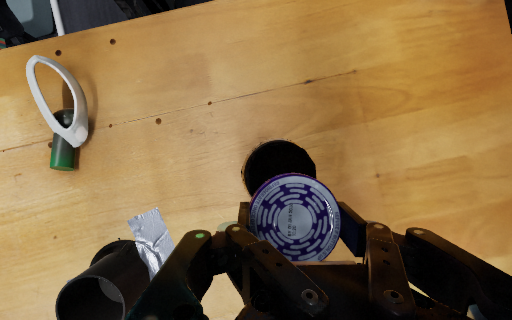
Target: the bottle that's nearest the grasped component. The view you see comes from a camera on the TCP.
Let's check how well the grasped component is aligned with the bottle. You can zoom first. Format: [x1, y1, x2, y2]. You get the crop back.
[170, 110, 380, 320]
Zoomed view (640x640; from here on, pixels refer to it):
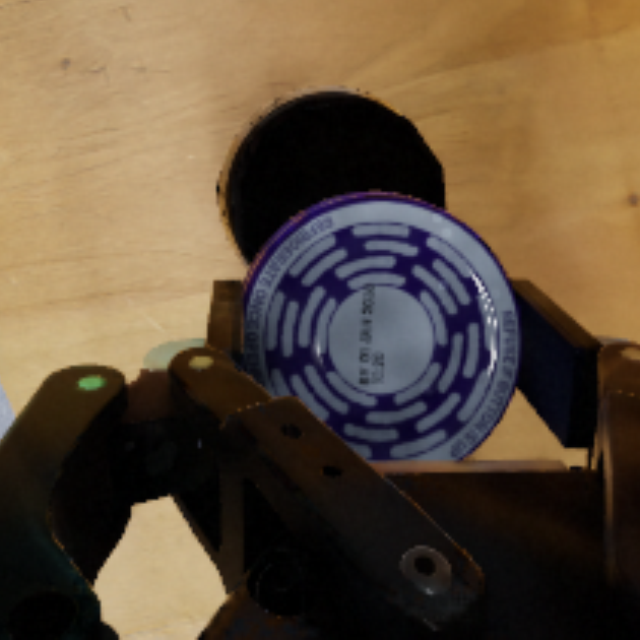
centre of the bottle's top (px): [339, 204]
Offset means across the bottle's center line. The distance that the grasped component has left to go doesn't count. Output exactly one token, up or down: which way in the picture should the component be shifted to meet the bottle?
up
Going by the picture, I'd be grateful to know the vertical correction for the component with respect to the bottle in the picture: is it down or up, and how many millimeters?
Up, 28.4 mm
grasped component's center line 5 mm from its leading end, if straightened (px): [377, 337]
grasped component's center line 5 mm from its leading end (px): [378, 336]
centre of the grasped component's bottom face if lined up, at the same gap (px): [350, 212]
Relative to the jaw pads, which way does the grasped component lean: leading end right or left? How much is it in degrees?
right, 1.1°
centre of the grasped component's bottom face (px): [373, 331]
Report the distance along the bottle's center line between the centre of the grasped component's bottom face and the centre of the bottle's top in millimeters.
Unclear from nearly end-on: roughly 20 to 40 mm. A side view would settle it.
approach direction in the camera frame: [0.01, 0.00, 1.00]
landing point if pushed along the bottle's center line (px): [360, 308]
